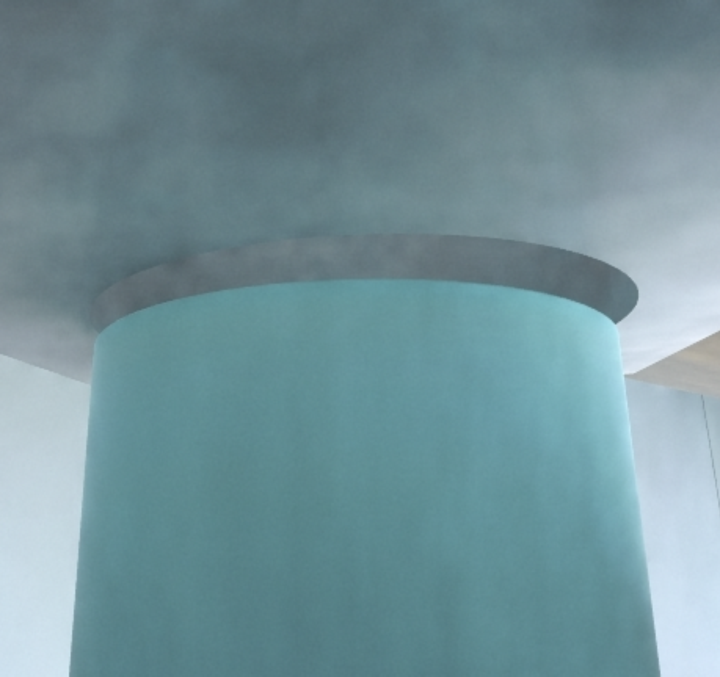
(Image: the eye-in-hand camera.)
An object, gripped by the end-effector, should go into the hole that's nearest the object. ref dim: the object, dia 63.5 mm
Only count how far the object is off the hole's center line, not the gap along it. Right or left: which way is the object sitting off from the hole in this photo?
left
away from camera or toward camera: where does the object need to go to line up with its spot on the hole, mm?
toward camera, 3.4 mm
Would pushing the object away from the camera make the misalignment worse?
Yes
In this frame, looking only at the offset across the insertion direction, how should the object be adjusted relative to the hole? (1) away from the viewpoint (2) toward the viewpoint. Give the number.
2
